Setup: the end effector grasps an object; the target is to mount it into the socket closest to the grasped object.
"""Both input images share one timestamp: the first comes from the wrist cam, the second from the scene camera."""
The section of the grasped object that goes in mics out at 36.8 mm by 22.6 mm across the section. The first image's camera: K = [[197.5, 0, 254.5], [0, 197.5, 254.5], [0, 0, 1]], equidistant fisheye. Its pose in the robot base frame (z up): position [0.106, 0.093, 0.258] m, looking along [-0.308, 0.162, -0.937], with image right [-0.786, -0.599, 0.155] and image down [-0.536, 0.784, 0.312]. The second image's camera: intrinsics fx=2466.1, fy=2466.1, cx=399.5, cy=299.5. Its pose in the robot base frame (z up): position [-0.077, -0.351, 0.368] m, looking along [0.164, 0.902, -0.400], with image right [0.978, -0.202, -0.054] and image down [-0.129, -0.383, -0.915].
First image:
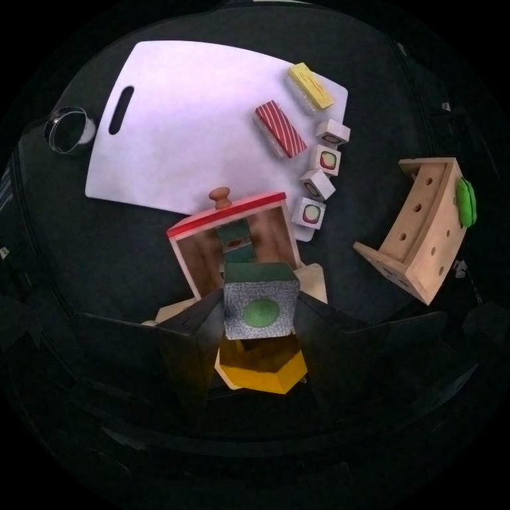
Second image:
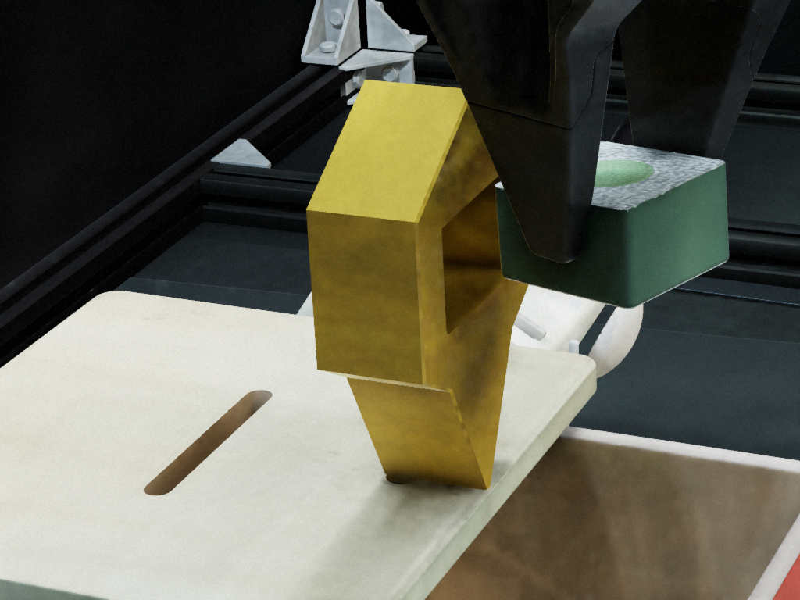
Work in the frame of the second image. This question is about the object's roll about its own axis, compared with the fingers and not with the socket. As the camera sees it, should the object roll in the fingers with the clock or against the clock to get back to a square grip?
with the clock
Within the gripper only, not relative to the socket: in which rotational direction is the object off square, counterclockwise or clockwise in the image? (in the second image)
Counterclockwise
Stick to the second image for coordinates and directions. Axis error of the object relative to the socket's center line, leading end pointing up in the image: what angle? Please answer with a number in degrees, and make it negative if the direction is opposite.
4
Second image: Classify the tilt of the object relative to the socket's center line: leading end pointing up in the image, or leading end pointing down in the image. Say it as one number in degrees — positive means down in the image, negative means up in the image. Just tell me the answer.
-4
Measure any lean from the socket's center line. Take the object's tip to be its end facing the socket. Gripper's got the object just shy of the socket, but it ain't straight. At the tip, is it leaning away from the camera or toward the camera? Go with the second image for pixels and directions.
Away
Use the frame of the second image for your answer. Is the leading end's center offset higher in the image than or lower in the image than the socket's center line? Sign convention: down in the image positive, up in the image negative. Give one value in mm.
-10.9
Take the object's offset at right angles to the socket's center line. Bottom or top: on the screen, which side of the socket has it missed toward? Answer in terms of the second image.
top
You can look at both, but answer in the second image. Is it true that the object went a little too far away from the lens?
No
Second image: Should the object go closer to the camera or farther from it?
Farther
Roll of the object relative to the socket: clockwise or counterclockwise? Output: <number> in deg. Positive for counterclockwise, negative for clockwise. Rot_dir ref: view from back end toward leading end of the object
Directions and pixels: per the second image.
-1
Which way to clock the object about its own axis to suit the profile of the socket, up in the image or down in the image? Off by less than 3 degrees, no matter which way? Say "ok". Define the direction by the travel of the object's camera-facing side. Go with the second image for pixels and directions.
ok
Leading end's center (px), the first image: (256, 326)
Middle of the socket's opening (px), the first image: (263, 331)
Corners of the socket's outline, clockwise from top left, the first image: (234, 328), (285, 311), (297, 333), (237, 353)
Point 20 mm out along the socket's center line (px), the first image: (254, 309)
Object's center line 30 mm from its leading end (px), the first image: (258, 283)
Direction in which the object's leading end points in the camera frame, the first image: [-0.03, 0.93, 0.37]
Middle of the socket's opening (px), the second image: (479, 249)
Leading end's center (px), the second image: (547, 208)
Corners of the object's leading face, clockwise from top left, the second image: (490, 184), (595, 139), (600, 230), (497, 279)
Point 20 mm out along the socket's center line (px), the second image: (562, 259)
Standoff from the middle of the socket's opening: 15.9 mm
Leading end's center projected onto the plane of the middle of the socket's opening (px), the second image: (480, 201)
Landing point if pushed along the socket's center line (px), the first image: (263, 343)
